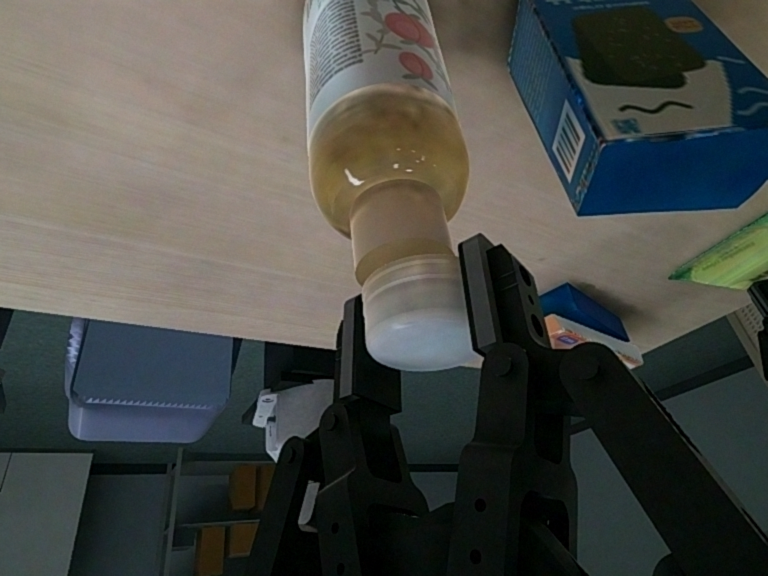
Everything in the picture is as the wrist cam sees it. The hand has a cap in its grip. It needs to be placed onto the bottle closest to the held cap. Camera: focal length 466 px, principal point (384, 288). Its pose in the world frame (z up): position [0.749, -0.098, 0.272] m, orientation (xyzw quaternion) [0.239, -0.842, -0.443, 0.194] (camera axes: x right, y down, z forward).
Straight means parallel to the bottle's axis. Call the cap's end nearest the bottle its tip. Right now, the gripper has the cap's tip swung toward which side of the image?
Right
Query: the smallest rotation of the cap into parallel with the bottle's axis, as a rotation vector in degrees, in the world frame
[3, -3, 0]
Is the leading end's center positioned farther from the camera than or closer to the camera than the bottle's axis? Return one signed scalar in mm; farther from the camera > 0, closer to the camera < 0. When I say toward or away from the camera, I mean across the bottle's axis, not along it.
-3.3
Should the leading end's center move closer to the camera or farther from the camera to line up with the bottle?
Farther
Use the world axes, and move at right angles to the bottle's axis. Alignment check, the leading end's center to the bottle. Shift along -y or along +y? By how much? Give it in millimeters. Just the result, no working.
5.8 mm +y
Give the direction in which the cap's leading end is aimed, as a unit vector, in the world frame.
[-0.05, -0.05, -1.00]
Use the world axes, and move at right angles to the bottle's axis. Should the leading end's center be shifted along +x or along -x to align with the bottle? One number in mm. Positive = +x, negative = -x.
1.3
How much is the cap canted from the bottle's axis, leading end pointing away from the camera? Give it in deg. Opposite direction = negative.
0
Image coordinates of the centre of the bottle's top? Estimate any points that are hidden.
(405, 269)
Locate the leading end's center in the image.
(424, 290)
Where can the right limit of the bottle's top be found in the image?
(456, 260)
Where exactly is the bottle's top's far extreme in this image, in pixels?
(411, 295)
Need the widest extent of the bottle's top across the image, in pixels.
102
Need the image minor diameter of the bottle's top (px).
57
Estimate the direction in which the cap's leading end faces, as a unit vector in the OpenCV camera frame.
[-0.05, -0.85, 0.53]
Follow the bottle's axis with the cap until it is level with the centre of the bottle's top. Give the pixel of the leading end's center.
(419, 261)
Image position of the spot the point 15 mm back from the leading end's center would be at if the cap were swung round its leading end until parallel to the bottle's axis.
(432, 331)
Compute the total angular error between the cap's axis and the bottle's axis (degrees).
4
